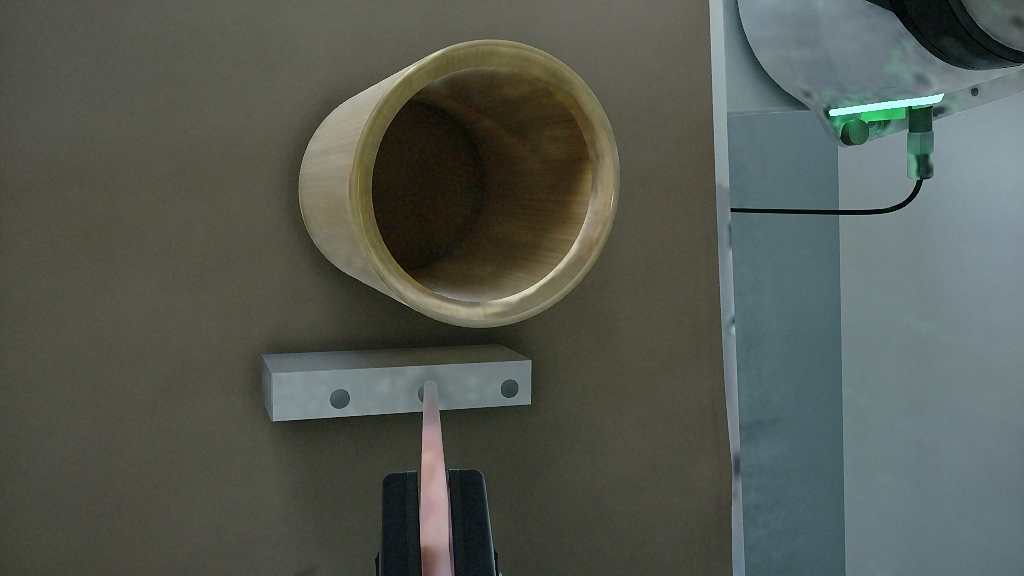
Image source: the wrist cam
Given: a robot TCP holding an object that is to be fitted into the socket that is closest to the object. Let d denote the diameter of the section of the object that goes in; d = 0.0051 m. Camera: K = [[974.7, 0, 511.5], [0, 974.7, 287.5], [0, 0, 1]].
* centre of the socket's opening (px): [427, 393]
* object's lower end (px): [430, 385]
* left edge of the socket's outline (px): [417, 394]
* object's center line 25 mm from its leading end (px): [430, 398]
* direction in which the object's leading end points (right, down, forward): [-0.09, -0.08, 0.99]
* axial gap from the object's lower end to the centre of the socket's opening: 2.9 mm
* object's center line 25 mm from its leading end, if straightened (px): [447, 399]
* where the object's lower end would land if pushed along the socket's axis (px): [428, 384]
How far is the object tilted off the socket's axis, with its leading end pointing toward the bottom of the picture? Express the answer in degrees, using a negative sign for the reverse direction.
+1
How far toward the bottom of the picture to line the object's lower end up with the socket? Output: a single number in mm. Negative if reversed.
+3.6
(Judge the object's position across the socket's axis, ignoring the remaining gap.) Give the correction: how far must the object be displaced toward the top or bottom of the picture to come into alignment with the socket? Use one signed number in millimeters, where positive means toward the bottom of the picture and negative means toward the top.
+3.6 mm
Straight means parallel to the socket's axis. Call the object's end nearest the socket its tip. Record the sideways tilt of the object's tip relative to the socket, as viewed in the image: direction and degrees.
Right, 14°
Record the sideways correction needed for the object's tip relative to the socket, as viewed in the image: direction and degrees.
Left, 14°
